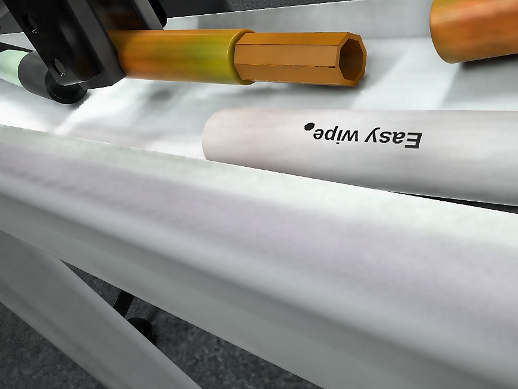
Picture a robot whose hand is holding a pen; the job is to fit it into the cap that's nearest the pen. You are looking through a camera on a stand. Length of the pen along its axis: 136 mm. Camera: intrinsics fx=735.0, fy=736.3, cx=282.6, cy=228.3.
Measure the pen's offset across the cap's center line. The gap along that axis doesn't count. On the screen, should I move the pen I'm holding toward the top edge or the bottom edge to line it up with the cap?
top
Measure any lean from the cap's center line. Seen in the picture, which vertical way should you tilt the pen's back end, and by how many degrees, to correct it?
Down, 9°
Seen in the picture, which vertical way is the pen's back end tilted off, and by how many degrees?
Up, 9°
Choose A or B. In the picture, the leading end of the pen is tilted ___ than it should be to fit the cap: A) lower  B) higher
A
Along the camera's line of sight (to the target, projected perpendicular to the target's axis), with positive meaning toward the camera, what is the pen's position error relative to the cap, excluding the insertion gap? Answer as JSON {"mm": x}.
{"mm": 1.9}
